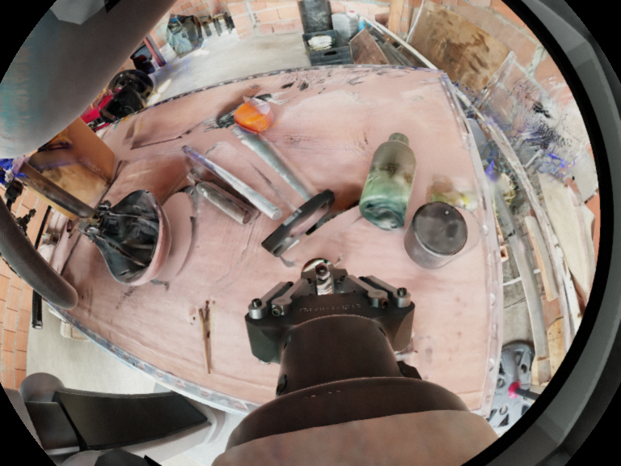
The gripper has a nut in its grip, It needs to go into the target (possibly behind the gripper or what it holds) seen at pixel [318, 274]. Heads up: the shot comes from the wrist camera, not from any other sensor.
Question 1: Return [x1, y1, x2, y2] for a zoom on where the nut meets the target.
[270, 220, 370, 320]
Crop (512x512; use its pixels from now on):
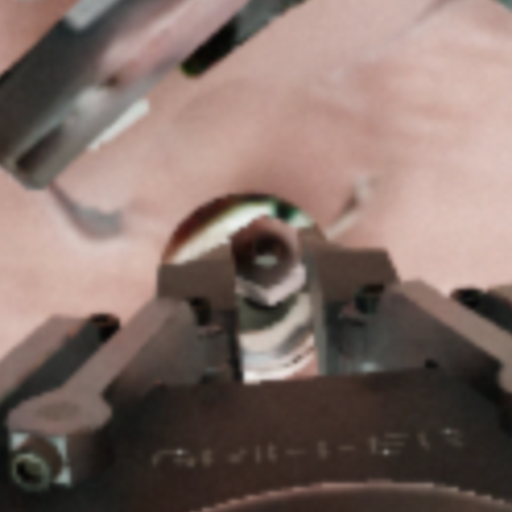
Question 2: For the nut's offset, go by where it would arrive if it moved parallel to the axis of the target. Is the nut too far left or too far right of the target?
right
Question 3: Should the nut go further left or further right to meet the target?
left
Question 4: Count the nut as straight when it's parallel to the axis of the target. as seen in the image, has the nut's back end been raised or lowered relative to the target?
it's been raised.
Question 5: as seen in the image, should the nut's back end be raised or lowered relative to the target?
it should be lowered.
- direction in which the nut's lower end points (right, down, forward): [0.04, 0.53, 0.85]
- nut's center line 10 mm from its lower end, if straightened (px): [261, 257]
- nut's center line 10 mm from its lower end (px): [266, 250]
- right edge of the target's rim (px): [305, 273]
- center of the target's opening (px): [245, 275]
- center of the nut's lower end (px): [266, 270]
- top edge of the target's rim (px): [244, 218]
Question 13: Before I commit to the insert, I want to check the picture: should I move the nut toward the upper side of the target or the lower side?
Move it toward the upper side in the picture.
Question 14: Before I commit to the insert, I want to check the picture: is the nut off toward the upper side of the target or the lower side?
It's off toward the lower side in the picture.
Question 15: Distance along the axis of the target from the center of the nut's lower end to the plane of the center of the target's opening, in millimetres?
Can't tell exactly when looking along the axis: roughly 0 to 23 mm. A look from the side would settle it.
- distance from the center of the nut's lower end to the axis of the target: 7.0 mm
